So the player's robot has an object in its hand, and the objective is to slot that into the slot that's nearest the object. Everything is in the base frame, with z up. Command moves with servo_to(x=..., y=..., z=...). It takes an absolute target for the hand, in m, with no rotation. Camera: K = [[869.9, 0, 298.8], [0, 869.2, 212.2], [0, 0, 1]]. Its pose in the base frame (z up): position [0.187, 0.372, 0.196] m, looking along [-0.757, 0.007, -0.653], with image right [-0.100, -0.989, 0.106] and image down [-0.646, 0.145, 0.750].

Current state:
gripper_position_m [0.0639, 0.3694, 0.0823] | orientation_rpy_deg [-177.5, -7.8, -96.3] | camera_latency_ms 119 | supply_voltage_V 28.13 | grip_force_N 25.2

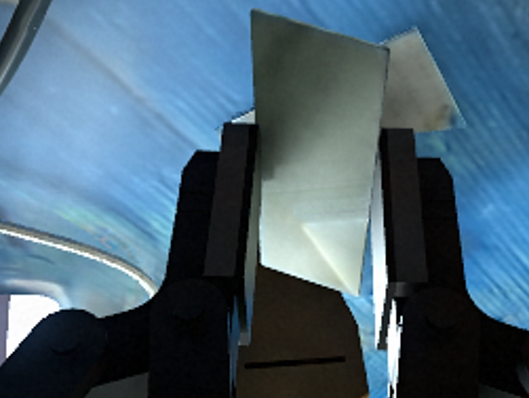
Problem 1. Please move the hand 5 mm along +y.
servo_to(x=0.0639, y=0.3744, z=0.0823)
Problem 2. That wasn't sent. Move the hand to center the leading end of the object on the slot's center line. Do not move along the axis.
servo_to(x=0.0643, y=0.3723, z=0.0844)
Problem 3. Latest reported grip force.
25.2 N
